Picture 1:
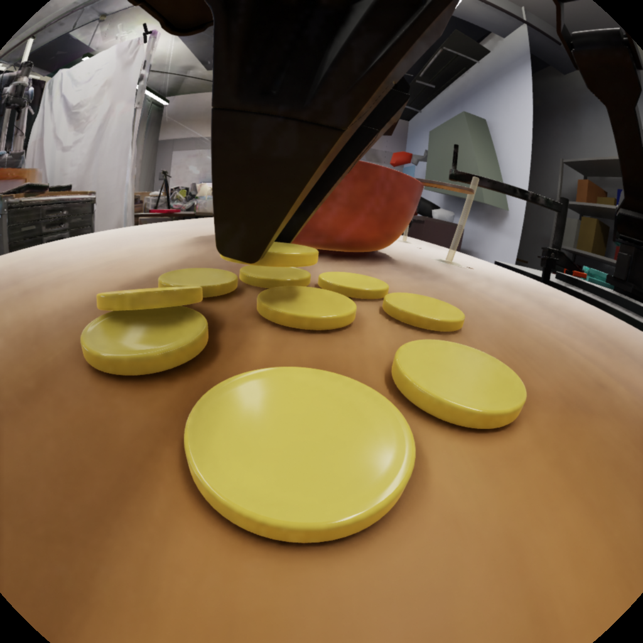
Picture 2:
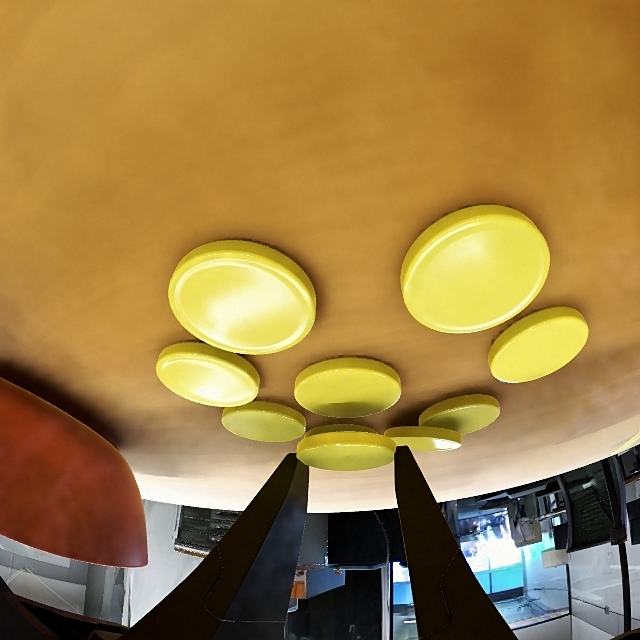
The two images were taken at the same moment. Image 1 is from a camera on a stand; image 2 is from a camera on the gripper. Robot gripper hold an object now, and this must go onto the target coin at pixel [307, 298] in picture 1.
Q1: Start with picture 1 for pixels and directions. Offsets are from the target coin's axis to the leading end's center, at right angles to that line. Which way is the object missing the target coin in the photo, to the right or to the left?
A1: It's missing it to the left.
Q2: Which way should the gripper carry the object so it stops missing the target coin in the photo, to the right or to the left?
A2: It should carry it to the right.
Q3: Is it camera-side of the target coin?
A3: No.
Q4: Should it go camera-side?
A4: Yes.
